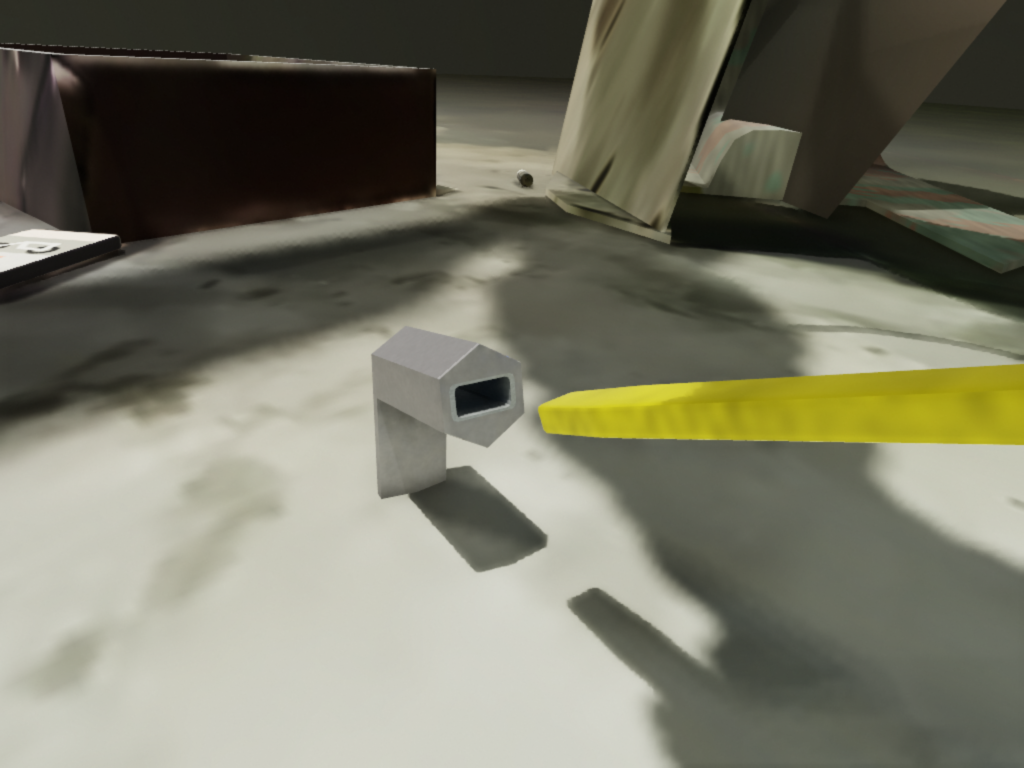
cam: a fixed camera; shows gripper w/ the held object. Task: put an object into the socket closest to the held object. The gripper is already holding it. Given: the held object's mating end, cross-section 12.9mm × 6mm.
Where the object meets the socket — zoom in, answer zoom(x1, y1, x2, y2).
zoom(360, 250, 710, 600)
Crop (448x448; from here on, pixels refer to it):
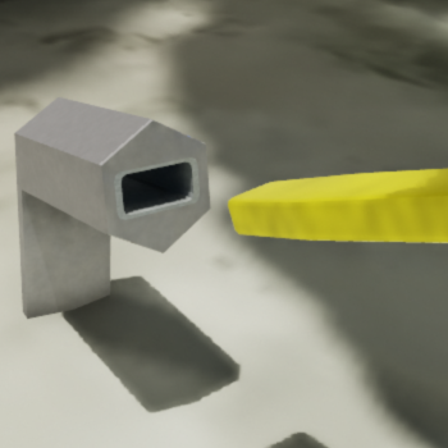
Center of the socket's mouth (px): (158, 188)
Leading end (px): (252, 207)
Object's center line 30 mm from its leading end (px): (384, 205)
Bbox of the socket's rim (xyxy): [120, 160, 194, 216]
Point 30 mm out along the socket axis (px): (257, 225)
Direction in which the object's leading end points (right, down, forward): [-0.50, 0.05, 0.86]
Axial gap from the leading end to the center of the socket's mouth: 21.0 mm
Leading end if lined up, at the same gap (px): (223, 212)
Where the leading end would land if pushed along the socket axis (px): (185, 184)
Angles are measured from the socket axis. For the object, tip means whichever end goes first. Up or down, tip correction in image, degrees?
Up 11°
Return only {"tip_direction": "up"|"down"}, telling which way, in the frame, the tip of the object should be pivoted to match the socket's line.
{"tip_direction": "up"}
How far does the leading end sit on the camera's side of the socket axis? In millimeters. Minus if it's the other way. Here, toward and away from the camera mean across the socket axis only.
-5.0
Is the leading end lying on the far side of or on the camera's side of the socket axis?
Far side
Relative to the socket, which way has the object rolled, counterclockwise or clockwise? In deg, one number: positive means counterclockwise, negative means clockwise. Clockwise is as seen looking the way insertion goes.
7
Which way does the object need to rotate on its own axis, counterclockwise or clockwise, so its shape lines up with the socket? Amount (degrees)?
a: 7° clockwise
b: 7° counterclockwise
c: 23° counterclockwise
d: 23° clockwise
a
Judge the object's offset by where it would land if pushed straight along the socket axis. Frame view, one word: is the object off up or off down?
up
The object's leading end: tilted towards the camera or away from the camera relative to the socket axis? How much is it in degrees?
Away, 5°
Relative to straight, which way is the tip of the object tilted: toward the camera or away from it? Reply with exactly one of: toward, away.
away
